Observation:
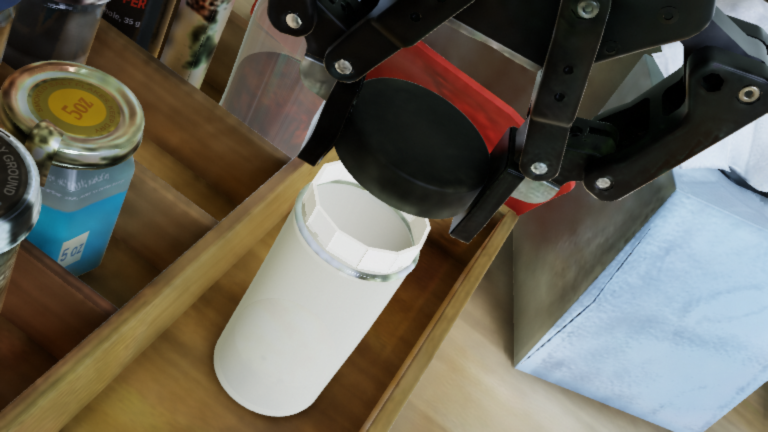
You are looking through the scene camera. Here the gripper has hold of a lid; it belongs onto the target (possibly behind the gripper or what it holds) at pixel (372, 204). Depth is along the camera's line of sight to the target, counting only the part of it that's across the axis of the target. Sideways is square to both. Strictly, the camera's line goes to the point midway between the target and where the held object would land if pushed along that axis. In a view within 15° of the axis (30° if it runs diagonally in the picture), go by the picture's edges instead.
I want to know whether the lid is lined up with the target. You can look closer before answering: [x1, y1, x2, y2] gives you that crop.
[280, 30, 560, 310]
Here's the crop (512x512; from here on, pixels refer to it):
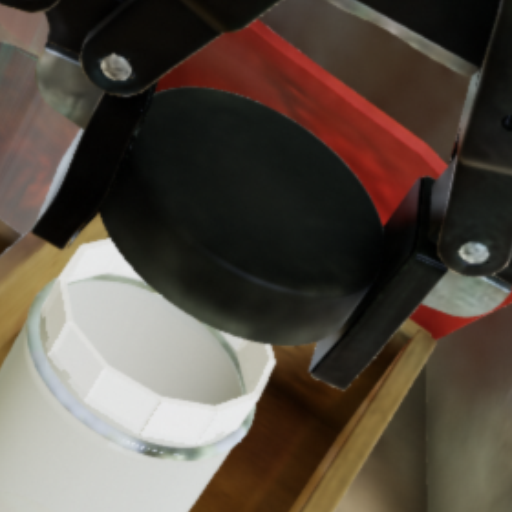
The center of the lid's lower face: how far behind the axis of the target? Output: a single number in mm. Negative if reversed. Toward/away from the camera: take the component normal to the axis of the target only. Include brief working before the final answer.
Leading end at (226, 238), target at (169, 319)
Gap along the axis ≈ 27.0 mm
Pushed straight on, it lands at (163, 340)
Its miss has a component of 21.0 px toward the viewer
Scale that way ≈ 3.32 px/mm
Offset = 21.0 / 3.32 = 6.3 mm
=> -6.3
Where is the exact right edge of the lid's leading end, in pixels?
(348, 316)
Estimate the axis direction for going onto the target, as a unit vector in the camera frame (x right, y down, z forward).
[-0.42, 0.66, 0.62]
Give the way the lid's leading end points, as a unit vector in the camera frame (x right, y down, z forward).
[-0.43, 0.65, 0.62]
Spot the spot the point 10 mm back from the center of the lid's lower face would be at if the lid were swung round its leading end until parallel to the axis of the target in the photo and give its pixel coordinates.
(251, 197)
